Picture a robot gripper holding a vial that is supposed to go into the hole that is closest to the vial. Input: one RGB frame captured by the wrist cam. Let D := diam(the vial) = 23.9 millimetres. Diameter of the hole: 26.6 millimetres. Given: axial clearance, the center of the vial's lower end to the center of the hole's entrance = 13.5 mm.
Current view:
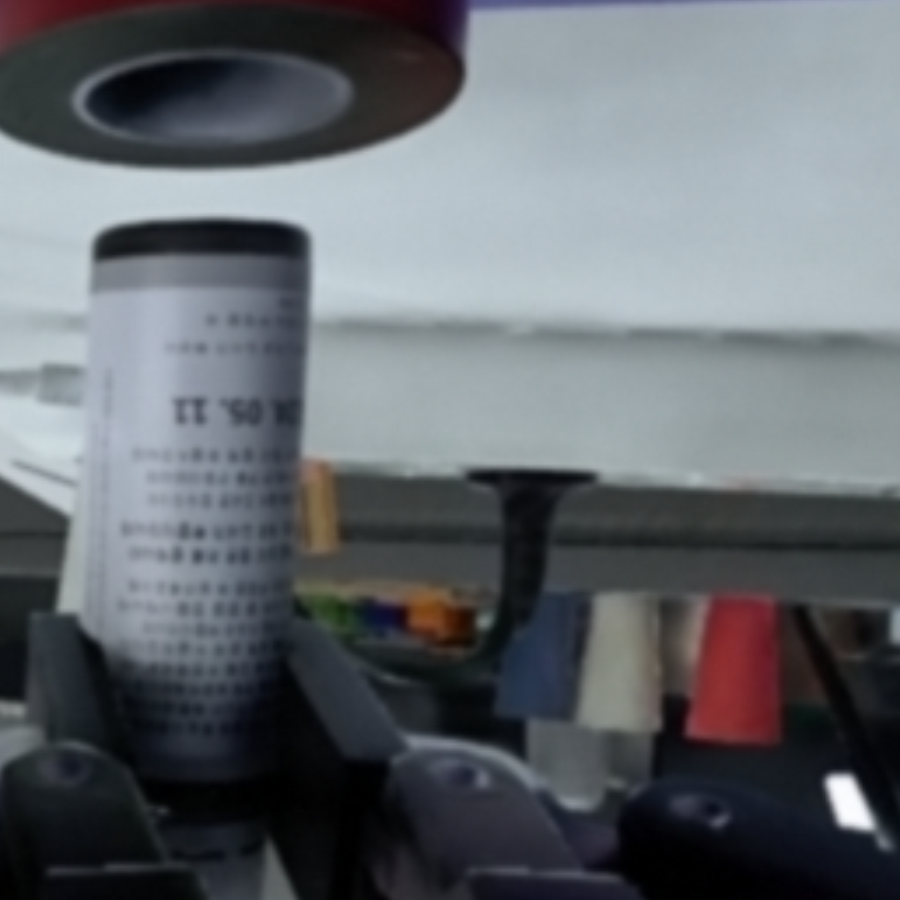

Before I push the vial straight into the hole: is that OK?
Not yet. Swing the vial's tail end 8° towards the camera, pivoting on its leading end. Then guide it straight in.
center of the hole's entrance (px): x=210, y=102
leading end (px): x=201, y=229
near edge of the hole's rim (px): x=213, y=56
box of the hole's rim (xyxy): [85, 56, 339, 140]
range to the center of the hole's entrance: 16.7 cm
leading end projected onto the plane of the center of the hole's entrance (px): x=209, y=103
